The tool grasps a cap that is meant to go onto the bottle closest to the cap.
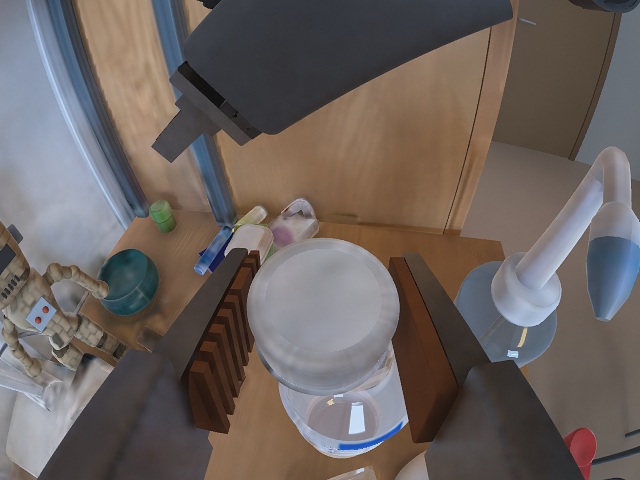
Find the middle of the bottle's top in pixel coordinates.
(357, 343)
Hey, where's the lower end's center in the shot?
(322, 330)
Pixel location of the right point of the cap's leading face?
(388, 334)
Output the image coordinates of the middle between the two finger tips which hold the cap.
(324, 280)
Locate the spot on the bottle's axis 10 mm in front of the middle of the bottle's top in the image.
(360, 328)
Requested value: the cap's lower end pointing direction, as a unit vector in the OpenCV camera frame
[-0.01, 0.61, 0.79]
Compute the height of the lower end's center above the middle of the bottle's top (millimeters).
22 mm
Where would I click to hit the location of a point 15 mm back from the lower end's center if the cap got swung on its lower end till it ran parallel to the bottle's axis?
(319, 295)
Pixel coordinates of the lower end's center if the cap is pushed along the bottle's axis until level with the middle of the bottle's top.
(324, 361)
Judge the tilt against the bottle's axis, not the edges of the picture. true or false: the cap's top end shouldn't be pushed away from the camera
false
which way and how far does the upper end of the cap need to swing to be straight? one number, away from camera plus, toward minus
+4°
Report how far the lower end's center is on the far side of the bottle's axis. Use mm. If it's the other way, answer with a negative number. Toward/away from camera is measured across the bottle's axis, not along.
-6
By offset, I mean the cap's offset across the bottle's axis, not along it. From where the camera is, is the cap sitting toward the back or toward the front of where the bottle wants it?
front
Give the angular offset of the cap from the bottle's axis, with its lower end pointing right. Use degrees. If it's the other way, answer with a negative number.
-3
